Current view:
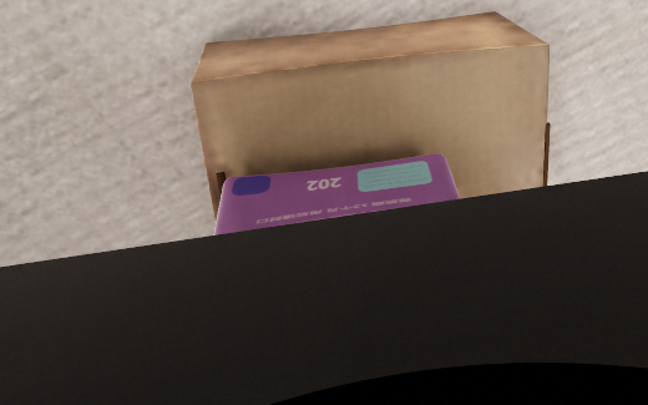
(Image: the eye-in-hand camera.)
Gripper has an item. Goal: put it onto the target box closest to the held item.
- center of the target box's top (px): [386, 188]
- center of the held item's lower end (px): [347, 238]
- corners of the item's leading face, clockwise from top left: [224, 175], [442, 143], [456, 293], [263, 322]
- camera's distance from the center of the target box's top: 21.5 cm
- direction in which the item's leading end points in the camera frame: [-0.08, -0.42, 0.91]
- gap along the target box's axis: 8 mm
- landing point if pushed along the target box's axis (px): [345, 225]
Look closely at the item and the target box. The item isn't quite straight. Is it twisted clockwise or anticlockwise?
anticlockwise
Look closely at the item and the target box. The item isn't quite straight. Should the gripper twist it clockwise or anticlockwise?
clockwise
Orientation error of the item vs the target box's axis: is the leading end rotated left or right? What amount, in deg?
4° right
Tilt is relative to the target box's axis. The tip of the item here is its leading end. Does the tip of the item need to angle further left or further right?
Further left
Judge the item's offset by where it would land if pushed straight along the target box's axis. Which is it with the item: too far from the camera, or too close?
Too far from the camera, 10 mm.
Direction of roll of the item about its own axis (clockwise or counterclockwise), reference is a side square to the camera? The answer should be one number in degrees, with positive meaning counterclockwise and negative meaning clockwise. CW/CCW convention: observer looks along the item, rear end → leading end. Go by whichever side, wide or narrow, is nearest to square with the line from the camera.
6
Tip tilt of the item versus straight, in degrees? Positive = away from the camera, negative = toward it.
-4°
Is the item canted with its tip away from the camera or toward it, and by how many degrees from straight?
Tip toward the camera, 4°
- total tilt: 6°
